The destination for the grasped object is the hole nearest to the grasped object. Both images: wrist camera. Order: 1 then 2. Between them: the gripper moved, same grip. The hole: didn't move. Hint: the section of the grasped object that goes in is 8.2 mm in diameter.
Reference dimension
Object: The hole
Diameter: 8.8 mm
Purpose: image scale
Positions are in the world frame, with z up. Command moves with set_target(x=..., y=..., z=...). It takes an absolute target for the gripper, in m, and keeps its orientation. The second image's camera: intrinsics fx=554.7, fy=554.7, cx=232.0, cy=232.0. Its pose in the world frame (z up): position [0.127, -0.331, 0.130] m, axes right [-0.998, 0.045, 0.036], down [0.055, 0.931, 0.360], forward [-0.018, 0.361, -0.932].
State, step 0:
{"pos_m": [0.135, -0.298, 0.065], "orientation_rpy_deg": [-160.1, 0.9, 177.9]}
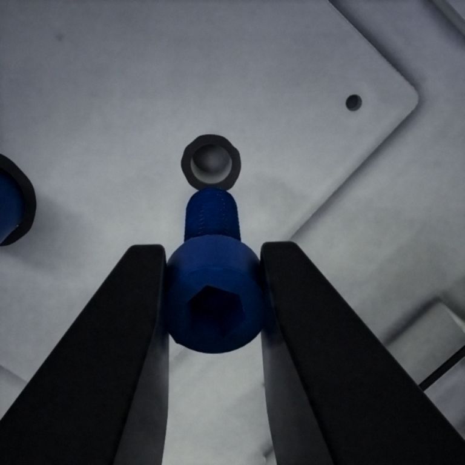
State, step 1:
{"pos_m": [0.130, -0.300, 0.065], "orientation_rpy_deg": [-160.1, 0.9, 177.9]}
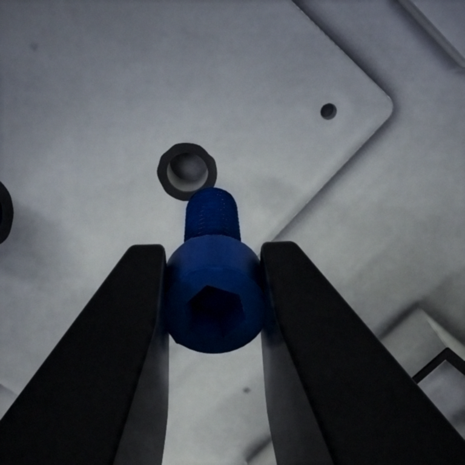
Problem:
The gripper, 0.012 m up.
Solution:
set_target(x=0.130, y=-0.300, z=0.077)
